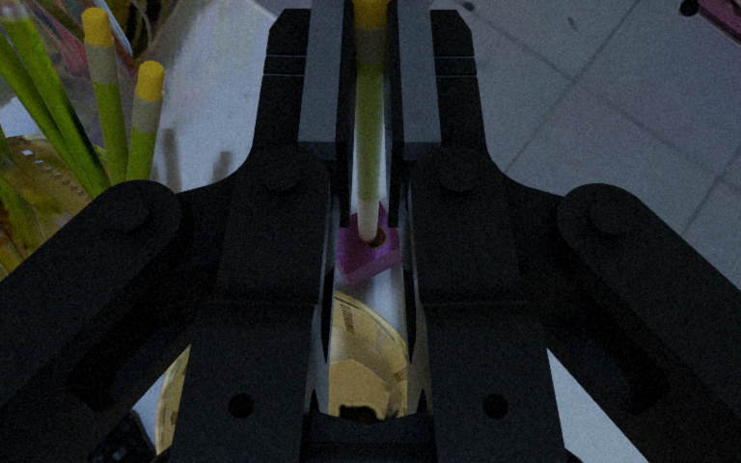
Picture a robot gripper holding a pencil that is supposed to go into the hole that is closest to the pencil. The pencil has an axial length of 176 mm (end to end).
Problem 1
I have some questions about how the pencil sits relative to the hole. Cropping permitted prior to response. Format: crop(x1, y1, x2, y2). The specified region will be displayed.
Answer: crop(330, 190, 430, 290)
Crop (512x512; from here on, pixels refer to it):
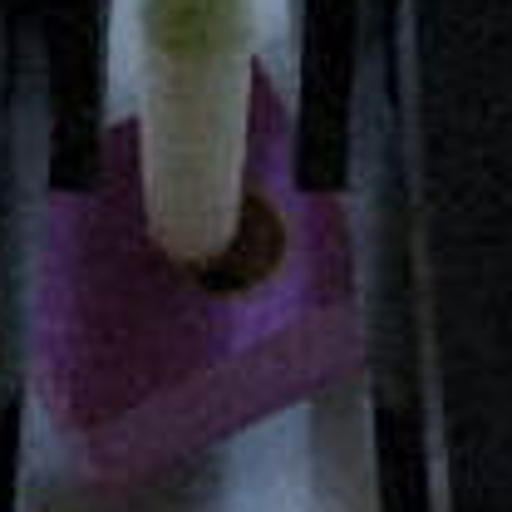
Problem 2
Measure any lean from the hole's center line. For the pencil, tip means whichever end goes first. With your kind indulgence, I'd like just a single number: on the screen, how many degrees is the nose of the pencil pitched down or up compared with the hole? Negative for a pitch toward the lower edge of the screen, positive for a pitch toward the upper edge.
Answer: +1.6°
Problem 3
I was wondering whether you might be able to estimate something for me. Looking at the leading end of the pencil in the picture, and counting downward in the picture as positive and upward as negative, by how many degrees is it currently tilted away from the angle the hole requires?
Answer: -1.6°
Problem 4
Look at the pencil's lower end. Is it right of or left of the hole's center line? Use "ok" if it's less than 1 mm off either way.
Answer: left
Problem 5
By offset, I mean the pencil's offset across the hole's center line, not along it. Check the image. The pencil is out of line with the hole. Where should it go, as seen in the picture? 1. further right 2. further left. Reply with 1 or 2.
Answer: 1
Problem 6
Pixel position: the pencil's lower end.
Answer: (192, 223)
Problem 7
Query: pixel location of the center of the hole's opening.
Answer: (230, 240)
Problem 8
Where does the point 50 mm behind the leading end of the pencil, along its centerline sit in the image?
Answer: (194, 61)
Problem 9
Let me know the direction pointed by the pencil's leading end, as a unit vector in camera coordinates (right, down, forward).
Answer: [-0.01, 0.22, 0.98]
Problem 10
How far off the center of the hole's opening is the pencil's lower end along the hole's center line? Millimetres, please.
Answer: Hard to tell when looking along the axis: about 0 to 12 mm. A side view would help.
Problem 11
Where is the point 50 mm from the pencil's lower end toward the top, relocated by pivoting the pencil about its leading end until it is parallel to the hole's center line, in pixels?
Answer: (194, 40)
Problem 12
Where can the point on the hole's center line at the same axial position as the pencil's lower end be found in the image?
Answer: (231, 226)
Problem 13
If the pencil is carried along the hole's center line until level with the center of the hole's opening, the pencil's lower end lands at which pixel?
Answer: (192, 236)
